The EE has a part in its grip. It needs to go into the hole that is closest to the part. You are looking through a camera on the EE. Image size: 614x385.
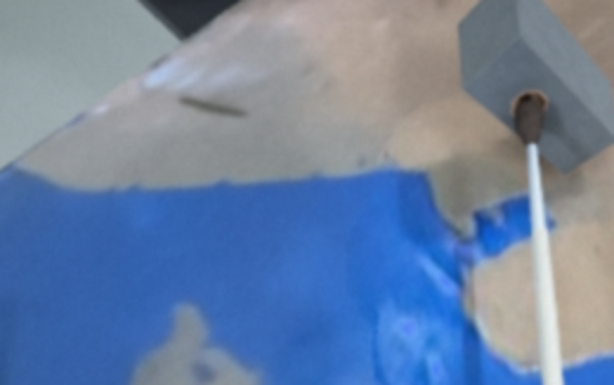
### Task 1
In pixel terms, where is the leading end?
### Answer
(527, 104)

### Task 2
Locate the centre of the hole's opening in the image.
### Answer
(529, 106)

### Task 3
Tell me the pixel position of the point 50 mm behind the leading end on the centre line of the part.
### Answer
(537, 214)

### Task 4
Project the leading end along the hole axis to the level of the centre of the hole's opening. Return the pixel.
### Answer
(527, 99)

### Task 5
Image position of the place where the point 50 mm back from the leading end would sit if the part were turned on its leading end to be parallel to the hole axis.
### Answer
(538, 214)

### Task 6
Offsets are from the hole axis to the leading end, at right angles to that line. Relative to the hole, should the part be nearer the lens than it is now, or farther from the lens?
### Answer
Farther

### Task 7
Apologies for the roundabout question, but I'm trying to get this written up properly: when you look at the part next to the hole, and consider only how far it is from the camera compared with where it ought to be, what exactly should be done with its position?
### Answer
Move it farther from the camera
